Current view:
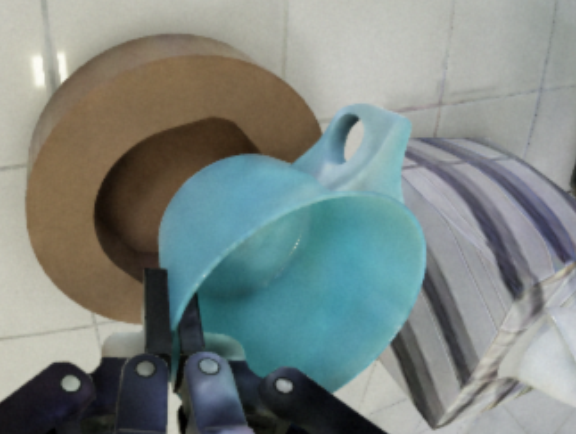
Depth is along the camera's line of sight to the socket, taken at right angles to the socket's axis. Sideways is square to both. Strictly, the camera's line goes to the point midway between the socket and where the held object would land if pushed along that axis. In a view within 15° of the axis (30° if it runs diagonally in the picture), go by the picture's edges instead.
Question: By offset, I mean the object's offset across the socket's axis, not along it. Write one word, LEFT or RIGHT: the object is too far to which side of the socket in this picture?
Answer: RIGHT
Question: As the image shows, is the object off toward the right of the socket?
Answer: Yes
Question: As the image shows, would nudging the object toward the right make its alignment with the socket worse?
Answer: Yes
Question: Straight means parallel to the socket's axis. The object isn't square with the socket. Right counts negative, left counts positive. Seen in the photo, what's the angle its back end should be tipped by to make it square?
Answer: 4°
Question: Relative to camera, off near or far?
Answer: Far
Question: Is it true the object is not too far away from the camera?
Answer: No
